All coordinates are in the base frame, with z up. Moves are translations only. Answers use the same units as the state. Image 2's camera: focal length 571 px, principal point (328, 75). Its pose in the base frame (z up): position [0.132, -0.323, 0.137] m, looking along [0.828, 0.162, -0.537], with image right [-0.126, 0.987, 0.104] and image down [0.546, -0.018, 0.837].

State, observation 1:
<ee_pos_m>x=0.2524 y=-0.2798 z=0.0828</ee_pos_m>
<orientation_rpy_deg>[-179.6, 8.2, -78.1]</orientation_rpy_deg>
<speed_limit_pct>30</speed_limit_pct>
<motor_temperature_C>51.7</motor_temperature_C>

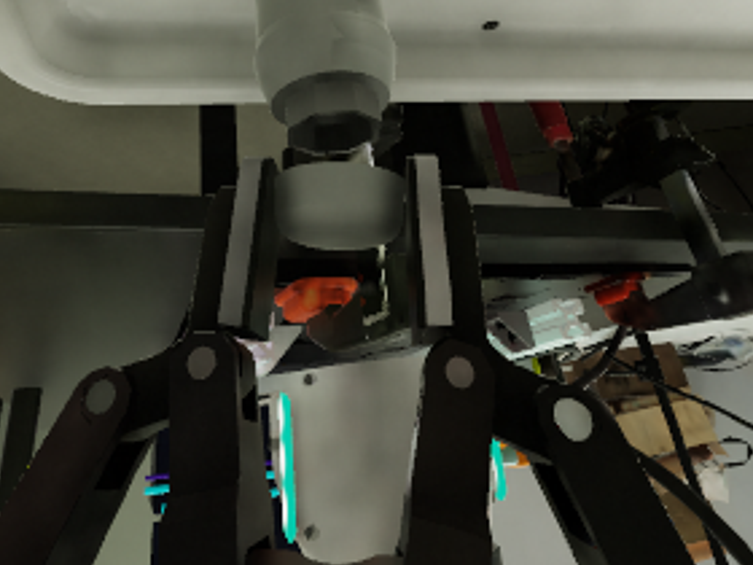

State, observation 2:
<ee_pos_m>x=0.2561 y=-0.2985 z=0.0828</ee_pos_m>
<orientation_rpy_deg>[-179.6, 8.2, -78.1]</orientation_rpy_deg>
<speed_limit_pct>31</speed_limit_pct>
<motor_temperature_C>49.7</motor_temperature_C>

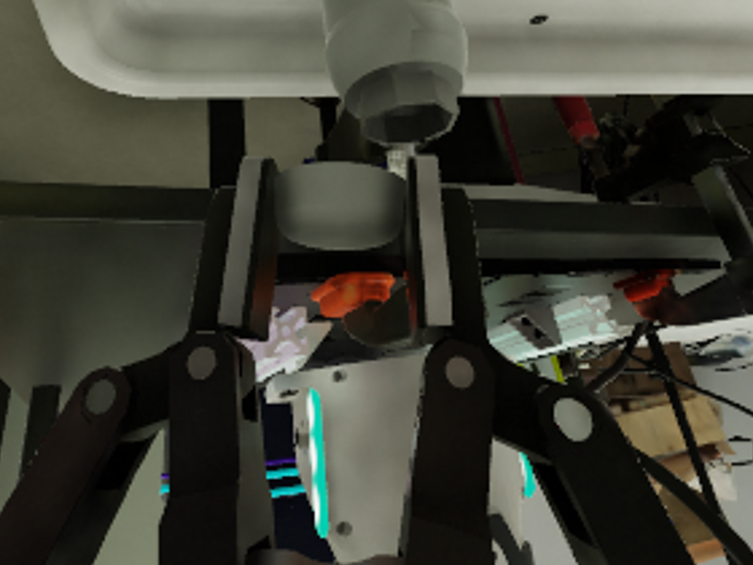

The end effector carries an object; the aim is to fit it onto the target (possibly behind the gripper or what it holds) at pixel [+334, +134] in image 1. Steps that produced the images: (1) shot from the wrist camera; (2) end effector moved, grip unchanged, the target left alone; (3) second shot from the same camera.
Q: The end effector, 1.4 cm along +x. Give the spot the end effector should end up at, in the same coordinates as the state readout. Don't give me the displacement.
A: x=0.2701 y=-0.2985 z=0.0828
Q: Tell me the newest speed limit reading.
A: 31%
